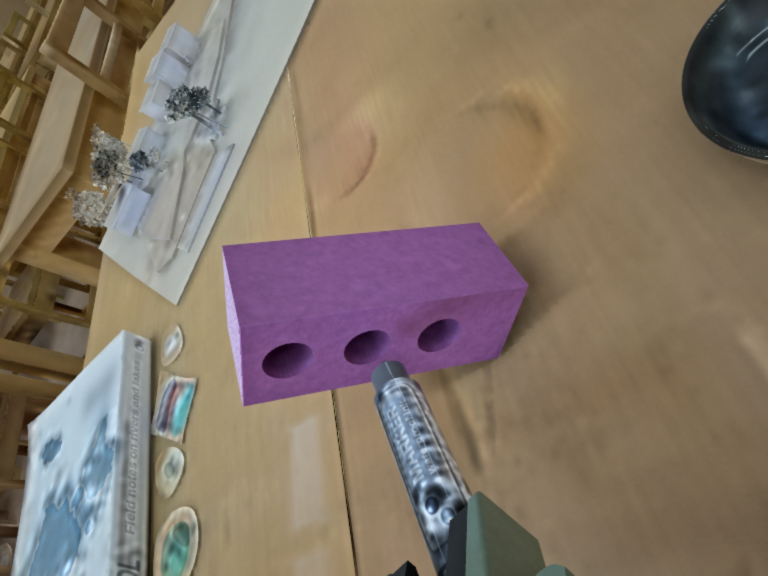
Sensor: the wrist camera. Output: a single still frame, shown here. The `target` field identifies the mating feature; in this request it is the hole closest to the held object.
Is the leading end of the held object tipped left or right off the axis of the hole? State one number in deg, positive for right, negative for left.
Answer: +1
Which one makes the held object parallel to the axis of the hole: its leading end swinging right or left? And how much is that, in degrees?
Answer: Left, 1°
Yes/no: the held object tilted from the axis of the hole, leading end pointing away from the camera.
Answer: Yes
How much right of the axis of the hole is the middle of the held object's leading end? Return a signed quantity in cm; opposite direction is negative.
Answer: +0.4
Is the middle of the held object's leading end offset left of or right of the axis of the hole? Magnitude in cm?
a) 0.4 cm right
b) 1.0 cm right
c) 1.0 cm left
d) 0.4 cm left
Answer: a
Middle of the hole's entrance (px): [367, 347]
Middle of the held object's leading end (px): [383, 362]
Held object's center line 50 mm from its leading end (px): [423, 458]
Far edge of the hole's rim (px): [373, 361]
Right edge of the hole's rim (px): [390, 337]
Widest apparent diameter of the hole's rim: 50 px
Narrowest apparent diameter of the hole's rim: 30 px
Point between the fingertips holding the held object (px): [456, 569]
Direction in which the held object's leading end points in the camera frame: [-0.28, -0.55, 0.79]
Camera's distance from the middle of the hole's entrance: 23.2 cm
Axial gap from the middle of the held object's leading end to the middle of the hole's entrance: 1.0 cm
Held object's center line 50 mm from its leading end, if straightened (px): [430, 468]
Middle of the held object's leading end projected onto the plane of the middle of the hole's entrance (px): [375, 344]
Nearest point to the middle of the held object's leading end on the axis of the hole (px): [375, 365]
